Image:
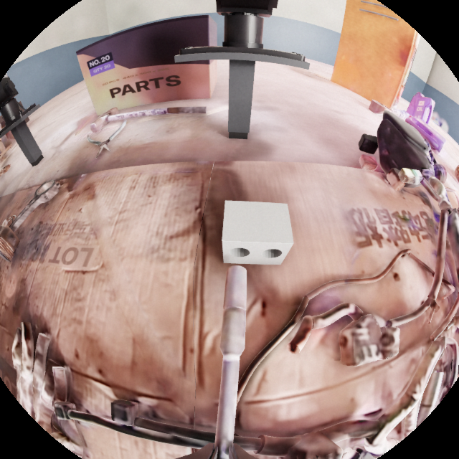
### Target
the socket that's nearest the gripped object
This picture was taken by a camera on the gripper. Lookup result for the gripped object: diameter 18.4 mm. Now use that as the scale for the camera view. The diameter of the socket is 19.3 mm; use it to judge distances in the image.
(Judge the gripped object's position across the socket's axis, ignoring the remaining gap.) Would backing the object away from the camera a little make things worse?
Yes

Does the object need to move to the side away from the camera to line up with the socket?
No

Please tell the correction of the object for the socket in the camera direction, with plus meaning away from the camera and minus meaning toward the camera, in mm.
-5 mm

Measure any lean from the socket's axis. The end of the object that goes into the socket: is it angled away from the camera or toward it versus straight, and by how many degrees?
Away from the camera, 11°

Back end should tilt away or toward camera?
away

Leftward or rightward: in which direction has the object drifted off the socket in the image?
Leftward
